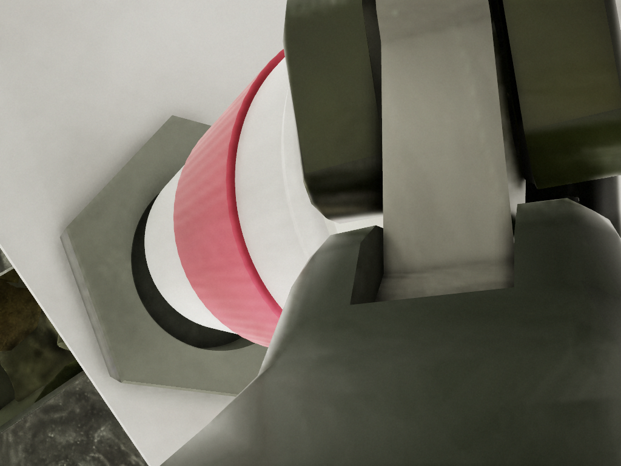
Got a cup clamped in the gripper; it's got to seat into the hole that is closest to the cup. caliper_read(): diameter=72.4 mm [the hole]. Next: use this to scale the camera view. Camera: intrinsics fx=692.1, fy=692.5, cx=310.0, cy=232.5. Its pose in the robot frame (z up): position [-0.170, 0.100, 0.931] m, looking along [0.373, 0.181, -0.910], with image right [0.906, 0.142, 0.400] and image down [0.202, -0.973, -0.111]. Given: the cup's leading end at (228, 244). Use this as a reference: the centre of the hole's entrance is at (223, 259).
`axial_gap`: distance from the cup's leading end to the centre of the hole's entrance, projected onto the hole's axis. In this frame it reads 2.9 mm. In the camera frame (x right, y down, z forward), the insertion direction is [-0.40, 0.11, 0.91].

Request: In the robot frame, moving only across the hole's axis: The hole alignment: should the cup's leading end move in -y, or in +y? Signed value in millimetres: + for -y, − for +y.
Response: +5.9

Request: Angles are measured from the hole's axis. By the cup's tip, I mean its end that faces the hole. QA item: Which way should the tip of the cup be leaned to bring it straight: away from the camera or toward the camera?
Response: The tip should be leaned 3° away from the camera.

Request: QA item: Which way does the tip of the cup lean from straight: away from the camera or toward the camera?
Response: The tip leans 3° toward the camera.

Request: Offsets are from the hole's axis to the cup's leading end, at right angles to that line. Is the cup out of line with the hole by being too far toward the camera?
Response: No

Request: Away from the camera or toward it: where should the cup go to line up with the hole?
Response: Toward it

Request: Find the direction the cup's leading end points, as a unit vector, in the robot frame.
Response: [-0.04, -0.02, -1.00]

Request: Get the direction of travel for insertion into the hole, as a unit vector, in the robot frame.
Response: [0.00, 0.00, -1.00]

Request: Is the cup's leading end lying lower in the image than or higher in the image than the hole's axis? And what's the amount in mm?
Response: 5.1 mm higher

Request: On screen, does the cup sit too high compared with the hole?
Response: Yes

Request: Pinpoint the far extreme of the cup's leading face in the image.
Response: (301, 222)

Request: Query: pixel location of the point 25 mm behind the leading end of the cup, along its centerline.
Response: (252, 236)

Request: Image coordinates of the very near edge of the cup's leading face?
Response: (147, 268)

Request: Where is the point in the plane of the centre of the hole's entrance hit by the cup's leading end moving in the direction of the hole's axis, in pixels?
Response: (226, 244)

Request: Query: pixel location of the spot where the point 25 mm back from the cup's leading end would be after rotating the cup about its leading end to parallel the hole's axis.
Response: (249, 237)
